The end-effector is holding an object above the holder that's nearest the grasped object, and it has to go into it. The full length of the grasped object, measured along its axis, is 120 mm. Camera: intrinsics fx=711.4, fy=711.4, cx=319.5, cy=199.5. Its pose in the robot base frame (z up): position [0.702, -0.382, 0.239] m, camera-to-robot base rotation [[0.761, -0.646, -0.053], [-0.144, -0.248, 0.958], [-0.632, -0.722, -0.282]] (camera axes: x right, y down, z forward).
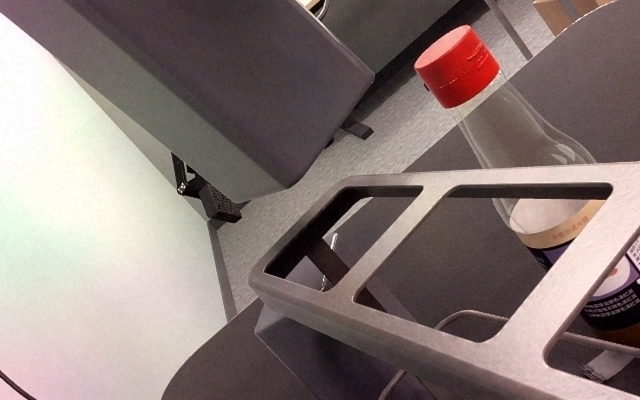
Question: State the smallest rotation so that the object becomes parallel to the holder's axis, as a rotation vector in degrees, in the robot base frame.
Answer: [1, 8, 0]

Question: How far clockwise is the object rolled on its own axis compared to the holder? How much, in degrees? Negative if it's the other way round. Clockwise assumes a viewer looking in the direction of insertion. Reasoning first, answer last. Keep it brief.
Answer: Across its bottom, its midline runs from [260, 198] to [339, 94]
Matched to the holder, that would run from [258, 199] to [341, 92]
So it's rolled about 4° counterclockwise
Final answer: -4

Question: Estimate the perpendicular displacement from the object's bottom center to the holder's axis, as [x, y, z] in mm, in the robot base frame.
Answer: [-10.4, 10.4, 0.0]

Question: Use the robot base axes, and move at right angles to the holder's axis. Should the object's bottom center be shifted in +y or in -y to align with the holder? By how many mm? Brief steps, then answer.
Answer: Move right ≈ -9.9 mm, along [1.00, 0.05, 0.00]
Move away from the camera ≈ 10.9 mm, along [-0.05, 1.00, 0.00]
y: -9.9 × 0.05 + 10.9 × 1.0 = 10.4 mm
Final answer: 10.4 mm +y

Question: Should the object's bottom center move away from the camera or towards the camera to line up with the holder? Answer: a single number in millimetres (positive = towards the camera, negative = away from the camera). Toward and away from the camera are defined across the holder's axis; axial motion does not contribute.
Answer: -10.9

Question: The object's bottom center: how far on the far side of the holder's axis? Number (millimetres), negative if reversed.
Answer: -10.9

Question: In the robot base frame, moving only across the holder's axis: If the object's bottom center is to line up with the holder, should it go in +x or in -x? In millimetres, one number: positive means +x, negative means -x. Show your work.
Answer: Move right ≈ -9.9 mm, along [1.00, 0.05, 0.00]
Move away from the camera ≈ 10.9 mm, along [-0.05, 1.00, 0.00]
x: -9.9 × 1.0 + 10.9 × -0.05 = -10.4 mm
Final answer: -10.4

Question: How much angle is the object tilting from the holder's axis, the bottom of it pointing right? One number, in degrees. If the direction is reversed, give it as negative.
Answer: 8

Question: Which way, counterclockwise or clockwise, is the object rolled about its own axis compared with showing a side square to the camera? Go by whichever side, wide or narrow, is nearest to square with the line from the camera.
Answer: Counterclockwise
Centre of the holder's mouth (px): [336, 232]
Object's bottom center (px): [301, 144]
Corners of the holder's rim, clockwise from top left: [342, 186], [428, 185], [329, 295], [260, 272]
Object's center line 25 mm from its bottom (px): [239, 90]
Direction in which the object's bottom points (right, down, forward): [0.73, 0.63, 0.26]
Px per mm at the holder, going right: 3.0
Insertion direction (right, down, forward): [0.63, 0.72, 0.28]
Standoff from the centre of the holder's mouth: 33.1 mm
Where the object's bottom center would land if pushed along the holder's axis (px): [367, 221]
